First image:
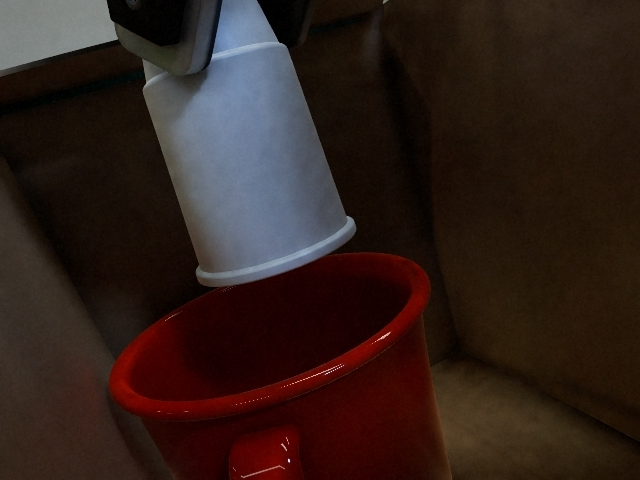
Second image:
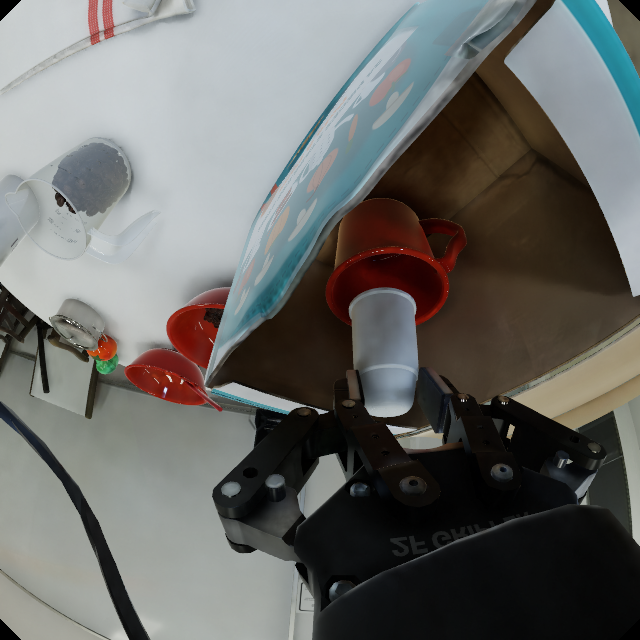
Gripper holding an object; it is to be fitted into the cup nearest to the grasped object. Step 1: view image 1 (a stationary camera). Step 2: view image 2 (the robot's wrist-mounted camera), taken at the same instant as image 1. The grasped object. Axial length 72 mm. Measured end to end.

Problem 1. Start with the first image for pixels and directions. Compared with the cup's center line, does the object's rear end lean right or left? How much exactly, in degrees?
1° left
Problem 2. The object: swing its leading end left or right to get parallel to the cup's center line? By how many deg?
1° left
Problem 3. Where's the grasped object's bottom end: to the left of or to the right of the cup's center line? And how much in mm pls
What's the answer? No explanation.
7.6 mm right
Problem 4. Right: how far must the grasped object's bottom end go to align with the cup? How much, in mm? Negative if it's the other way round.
-7.6
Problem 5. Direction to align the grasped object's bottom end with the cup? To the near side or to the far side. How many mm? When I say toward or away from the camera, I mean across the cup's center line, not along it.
1.1 mm to the near side
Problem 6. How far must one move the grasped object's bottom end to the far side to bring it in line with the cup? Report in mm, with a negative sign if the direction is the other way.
-1.1
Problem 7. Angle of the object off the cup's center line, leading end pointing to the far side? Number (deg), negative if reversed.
-1
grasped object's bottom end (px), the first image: (278, 256)
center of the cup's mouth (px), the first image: (268, 312)
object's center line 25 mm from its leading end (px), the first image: (249, 169)
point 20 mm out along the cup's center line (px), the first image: (246, 246)
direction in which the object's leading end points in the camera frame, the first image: [0.29, 0.93, 0.22]
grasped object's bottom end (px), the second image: (382, 308)
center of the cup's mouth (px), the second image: (388, 297)
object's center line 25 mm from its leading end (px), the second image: (384, 339)
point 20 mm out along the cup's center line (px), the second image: (390, 319)
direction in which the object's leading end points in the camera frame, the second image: [0.07, -0.82, 0.58]
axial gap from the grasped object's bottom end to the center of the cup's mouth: 14.3 mm
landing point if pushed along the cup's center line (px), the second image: (381, 292)
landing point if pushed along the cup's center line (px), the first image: (293, 302)
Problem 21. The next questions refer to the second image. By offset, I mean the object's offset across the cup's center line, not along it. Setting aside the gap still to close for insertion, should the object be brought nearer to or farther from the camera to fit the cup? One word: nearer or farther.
farther
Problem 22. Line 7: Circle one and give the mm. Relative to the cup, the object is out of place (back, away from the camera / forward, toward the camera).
Forward, toward the camera, 6.0 mm
